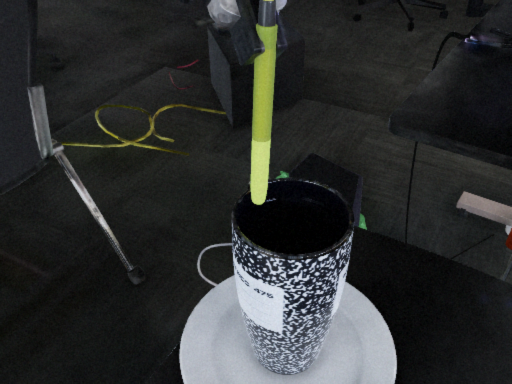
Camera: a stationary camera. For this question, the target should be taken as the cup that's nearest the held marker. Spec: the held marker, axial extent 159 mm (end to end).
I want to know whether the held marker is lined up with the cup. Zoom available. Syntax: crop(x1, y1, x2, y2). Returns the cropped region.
crop(130, 100, 400, 370)
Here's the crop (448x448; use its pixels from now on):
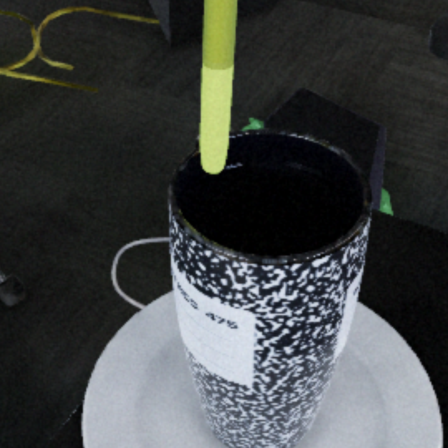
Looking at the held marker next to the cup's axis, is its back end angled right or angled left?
Right
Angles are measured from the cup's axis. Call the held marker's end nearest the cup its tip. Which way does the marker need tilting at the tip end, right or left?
Right
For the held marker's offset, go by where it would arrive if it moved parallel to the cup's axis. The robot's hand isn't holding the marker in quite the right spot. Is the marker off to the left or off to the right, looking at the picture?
It's off to the left.
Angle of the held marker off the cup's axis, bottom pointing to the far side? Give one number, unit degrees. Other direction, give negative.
-4
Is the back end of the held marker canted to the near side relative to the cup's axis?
No
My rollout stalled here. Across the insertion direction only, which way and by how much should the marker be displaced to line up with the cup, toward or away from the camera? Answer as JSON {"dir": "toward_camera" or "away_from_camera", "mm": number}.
{"dir": "toward_camera", "mm": 8.2}
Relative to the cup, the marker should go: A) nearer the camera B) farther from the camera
A
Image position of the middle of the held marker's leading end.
(212, 168)
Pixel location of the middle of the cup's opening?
(269, 187)
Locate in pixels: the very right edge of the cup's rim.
(365, 189)
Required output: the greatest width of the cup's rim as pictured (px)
189 px
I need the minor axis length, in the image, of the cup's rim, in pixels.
122 px
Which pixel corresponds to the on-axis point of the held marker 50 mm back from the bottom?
(217, 65)
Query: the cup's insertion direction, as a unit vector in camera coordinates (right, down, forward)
[0.01, 0.79, 0.61]
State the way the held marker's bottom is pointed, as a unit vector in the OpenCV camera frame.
[-0.04, 0.83, 0.55]
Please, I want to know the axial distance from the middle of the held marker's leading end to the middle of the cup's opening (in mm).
3.0 mm
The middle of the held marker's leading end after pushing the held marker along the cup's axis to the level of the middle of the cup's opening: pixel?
(213, 174)
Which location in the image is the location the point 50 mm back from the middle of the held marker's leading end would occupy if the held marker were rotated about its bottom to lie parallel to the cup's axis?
(212, 70)
